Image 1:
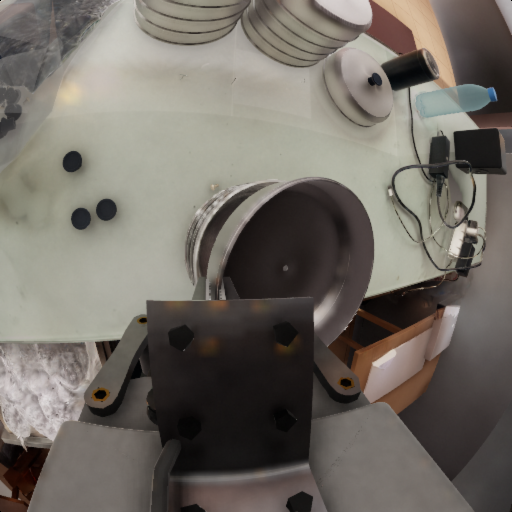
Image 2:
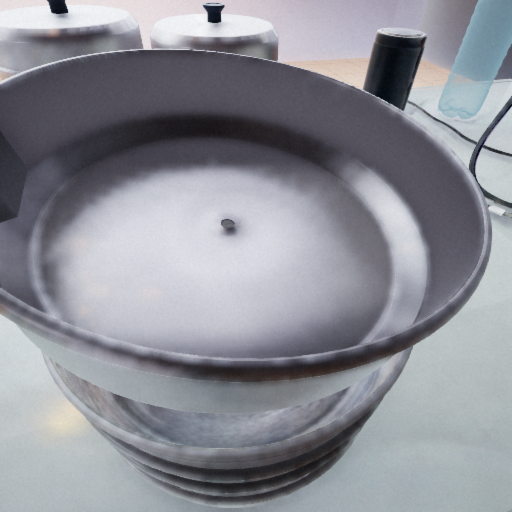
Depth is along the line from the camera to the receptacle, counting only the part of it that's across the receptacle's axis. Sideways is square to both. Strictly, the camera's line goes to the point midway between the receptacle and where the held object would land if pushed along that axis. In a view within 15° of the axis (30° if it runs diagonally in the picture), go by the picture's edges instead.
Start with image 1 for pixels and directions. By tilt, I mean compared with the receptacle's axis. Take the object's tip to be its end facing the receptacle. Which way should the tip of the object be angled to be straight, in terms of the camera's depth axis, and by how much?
Away from the camera, 7°

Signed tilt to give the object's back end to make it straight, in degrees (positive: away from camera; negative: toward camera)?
-7°

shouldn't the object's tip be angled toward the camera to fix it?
no

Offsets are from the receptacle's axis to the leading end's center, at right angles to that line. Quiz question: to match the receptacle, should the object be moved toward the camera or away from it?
Away from it

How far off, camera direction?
2.0 mm too close to the camera.

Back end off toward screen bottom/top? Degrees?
Toward screen bottom, 2°
